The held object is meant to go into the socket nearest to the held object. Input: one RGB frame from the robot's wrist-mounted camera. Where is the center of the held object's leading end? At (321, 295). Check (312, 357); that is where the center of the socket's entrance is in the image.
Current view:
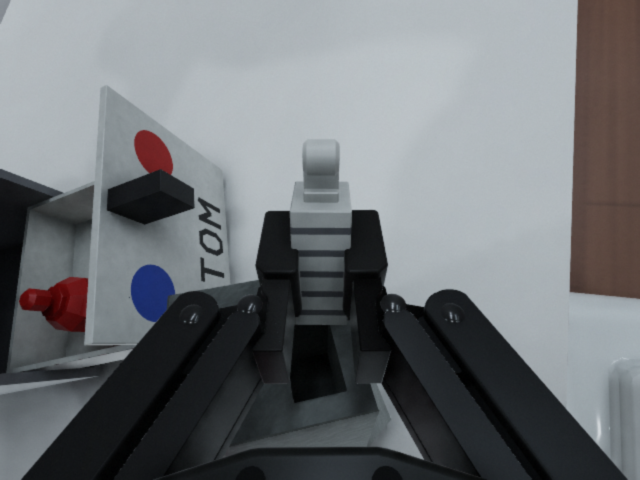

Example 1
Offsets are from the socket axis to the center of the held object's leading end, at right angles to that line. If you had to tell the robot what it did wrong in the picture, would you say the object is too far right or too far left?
I'd say it's too far right.

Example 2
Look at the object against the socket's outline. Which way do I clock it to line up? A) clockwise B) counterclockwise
B

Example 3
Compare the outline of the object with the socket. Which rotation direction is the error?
Clockwise

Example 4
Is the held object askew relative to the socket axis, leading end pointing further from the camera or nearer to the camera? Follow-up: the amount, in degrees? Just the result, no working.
nearer, 14°

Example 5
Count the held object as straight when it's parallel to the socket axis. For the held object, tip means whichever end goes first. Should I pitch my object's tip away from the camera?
Yes.

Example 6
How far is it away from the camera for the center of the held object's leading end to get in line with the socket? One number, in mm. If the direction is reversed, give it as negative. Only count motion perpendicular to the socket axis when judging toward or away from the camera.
-6.7

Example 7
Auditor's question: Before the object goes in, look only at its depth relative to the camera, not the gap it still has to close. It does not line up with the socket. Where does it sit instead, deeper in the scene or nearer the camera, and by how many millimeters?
Deeper in the scene, 6.7 mm

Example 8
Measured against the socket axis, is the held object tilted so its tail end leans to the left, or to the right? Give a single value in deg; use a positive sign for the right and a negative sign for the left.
1

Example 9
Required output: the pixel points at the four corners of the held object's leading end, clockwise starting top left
(300, 270), (343, 271), (347, 326), (294, 325)

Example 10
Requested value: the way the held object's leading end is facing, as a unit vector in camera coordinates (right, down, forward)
[0.00, 0.83, 0.55]

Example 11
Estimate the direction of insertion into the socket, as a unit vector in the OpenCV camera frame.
[0.01, 0.68, 0.74]

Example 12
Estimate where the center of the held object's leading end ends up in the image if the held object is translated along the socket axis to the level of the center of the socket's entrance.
(321, 334)

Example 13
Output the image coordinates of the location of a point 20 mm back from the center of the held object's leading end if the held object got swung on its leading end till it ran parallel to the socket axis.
(321, 242)
